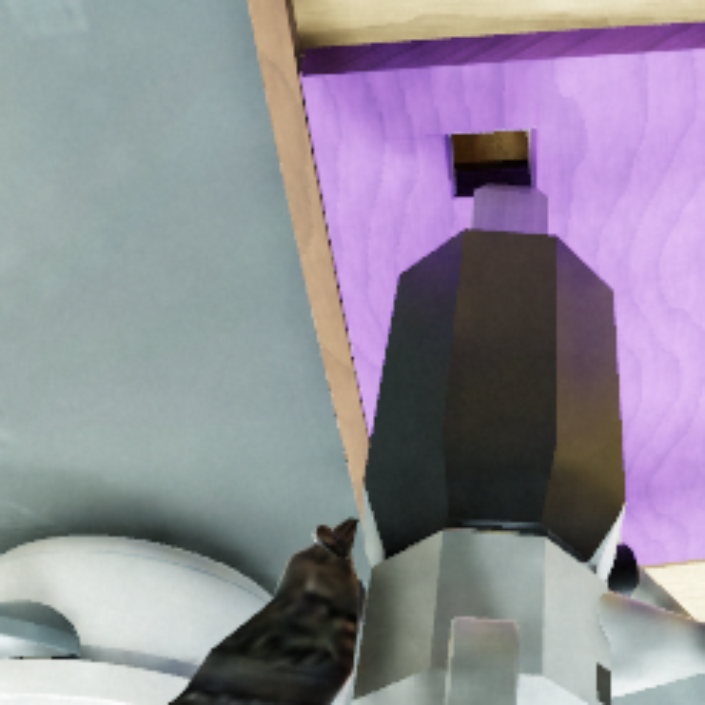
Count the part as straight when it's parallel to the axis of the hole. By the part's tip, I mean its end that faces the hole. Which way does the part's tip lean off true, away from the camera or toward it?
Away
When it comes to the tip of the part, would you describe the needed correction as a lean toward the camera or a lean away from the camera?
Toward
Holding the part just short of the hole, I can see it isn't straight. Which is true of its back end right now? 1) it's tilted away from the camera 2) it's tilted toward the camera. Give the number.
2
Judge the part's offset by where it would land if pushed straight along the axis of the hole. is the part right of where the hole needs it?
yes
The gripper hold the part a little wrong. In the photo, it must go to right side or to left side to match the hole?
Left side
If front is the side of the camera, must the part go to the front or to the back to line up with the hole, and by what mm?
To the front, 4.4 mm.
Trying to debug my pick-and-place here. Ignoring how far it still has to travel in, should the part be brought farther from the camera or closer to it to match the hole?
Closer
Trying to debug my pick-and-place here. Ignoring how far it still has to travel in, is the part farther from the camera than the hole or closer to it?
Farther
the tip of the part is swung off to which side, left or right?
right
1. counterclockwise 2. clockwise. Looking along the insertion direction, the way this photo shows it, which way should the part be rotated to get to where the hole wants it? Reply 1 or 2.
1
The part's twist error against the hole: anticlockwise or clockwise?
The twist error is clockwise.
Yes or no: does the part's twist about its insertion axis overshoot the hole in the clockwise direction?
Yes
